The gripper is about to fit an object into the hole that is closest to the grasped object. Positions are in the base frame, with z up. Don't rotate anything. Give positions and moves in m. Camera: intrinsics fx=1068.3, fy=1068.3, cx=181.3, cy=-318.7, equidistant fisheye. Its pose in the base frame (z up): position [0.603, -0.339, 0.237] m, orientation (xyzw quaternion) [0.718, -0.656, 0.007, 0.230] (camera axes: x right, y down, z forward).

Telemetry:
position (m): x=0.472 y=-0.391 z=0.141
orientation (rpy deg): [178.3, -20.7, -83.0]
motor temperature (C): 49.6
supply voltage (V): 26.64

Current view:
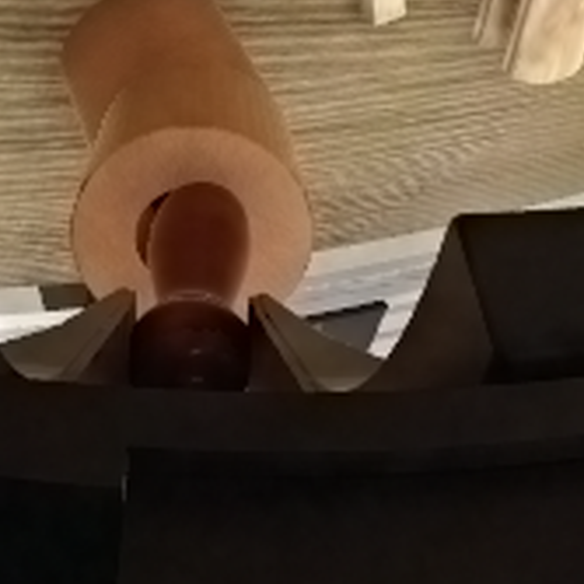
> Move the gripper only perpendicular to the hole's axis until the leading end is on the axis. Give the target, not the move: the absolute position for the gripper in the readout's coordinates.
x=0.468 y=-0.389 z=0.142
